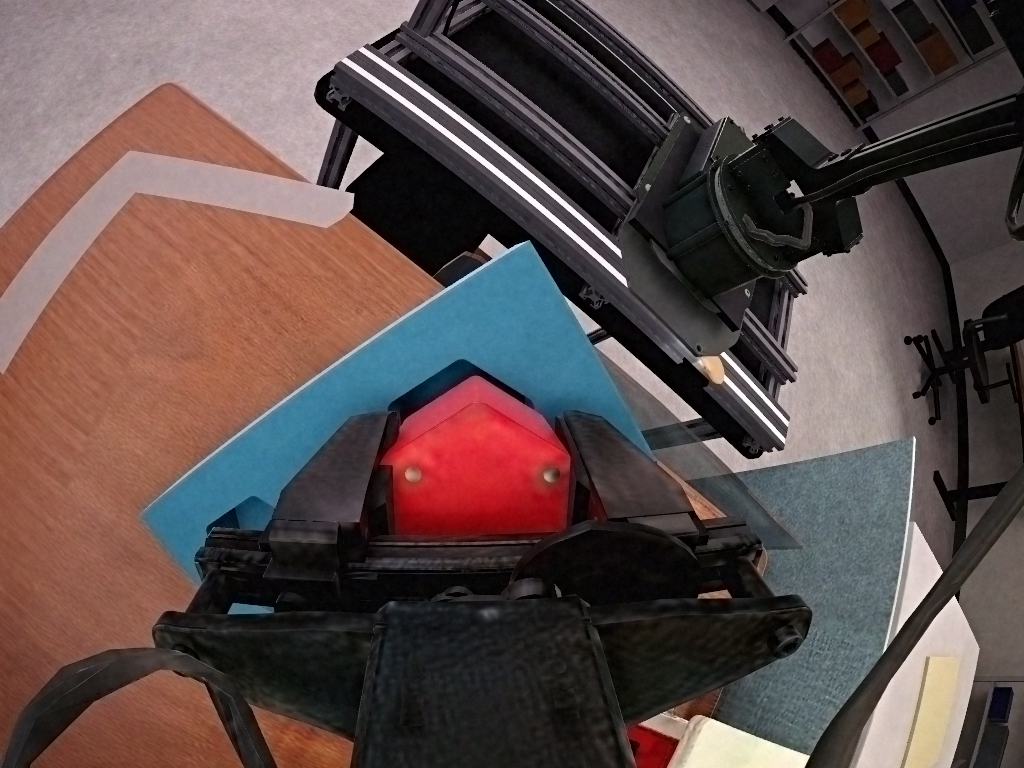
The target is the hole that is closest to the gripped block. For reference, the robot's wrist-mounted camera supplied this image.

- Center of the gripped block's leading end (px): [477, 457]
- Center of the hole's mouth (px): [463, 442]
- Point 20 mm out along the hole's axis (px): [464, 471]
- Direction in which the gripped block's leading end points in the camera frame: [-0.08, -0.14, 0.99]
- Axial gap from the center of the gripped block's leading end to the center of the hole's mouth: 6.1 mm
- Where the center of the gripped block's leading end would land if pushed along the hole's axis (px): [476, 449]

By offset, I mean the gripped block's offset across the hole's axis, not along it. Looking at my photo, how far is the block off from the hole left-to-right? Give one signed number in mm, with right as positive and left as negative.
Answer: +3.5 mm

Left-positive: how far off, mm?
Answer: -3.5 mm

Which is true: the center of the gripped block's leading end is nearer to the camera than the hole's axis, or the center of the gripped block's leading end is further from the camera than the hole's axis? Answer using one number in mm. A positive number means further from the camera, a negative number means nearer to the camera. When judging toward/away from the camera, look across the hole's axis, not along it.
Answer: +2.1

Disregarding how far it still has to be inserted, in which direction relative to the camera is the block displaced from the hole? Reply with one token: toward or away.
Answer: away

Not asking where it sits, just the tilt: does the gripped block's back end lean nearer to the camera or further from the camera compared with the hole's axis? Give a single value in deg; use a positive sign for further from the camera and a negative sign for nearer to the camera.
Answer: -6

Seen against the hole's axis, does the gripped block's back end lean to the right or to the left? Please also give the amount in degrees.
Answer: 0°
